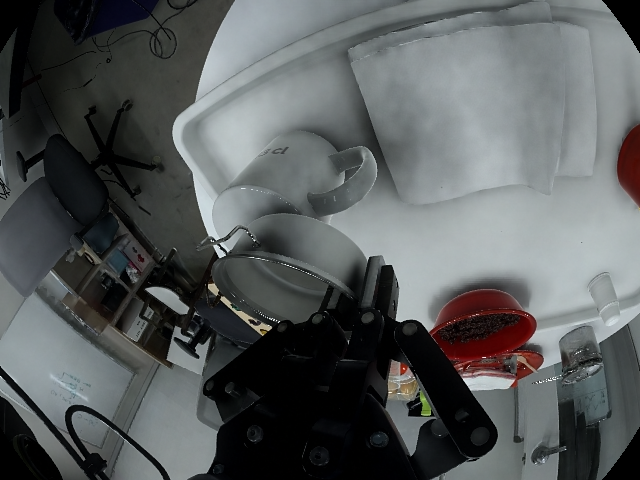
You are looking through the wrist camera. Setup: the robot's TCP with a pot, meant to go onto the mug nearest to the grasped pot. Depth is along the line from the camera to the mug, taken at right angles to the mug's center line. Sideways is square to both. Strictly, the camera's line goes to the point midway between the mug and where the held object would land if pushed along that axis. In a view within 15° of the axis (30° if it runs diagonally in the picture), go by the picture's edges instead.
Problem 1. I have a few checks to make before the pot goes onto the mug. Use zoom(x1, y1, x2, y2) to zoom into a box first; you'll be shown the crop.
zoom(110, 20, 500, 410)
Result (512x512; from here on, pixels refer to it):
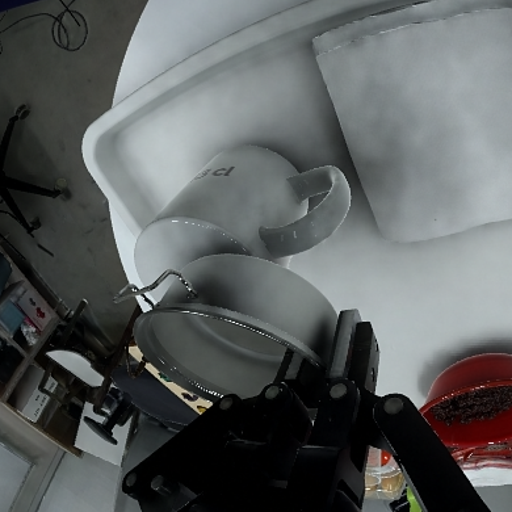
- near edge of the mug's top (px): [219, 229]
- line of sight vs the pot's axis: 57°
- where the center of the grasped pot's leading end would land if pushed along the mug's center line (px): [258, 308]
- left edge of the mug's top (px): [132, 251]
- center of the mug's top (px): [198, 285]
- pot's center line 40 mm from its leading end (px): [230, 381]
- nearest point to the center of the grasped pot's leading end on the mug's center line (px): [196, 289]
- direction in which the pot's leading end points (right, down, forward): [0.27, -0.74, 0.62]
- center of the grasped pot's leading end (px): [256, 313]
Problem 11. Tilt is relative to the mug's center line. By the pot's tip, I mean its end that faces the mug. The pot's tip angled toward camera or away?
toward
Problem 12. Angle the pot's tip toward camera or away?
away
